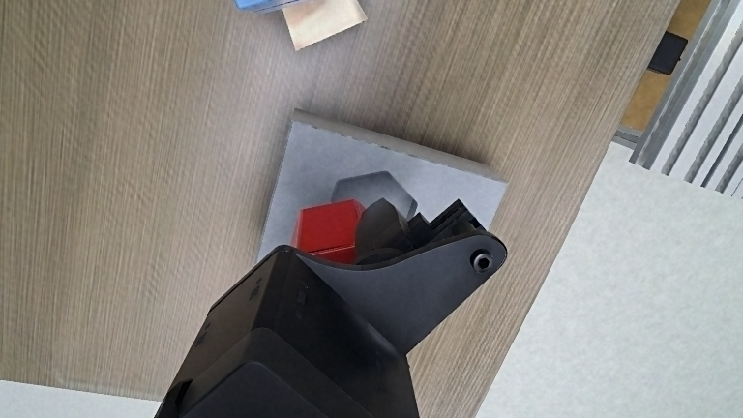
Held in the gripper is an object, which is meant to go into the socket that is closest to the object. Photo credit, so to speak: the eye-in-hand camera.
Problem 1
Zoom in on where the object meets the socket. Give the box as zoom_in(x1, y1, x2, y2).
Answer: zoom_in(150, 90, 460, 400)
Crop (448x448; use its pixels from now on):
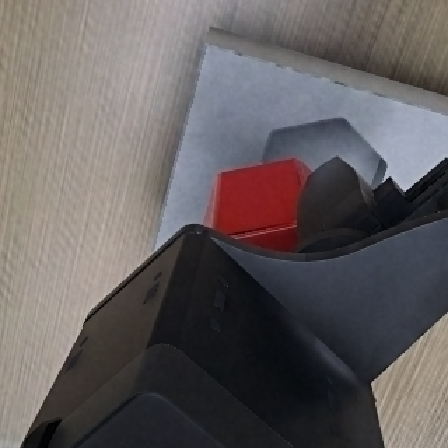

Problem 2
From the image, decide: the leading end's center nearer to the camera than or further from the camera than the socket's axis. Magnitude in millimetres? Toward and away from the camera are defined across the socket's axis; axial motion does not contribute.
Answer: Further, 1 mm

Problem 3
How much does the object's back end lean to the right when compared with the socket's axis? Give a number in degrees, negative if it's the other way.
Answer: 0
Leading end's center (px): (273, 226)
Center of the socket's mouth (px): (319, 181)
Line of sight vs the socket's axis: 23°
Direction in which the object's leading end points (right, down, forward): [-0.11, -0.37, 0.92]
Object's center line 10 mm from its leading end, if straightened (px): (275, 242)
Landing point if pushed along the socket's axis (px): (270, 192)
